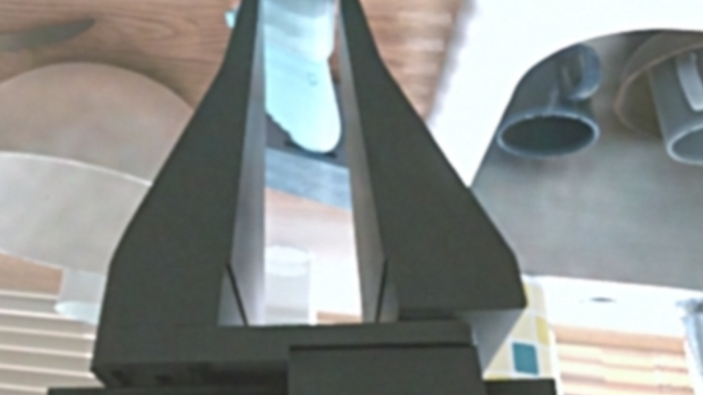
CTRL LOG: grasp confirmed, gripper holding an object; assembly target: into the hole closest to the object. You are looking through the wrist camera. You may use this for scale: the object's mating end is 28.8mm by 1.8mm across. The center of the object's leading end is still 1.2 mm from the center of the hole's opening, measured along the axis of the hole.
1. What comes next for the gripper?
Swing the object's rear end 15° further from the camera, pivoting on its leading end. Turn it 4° anticlockwise, as seen from its rear end. Then guide it straight in.
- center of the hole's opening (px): (309, 149)
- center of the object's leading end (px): (309, 148)
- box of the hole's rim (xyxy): [283, 140, 337, 158]
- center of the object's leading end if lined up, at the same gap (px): (309, 148)
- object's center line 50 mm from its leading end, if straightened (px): (302, 100)
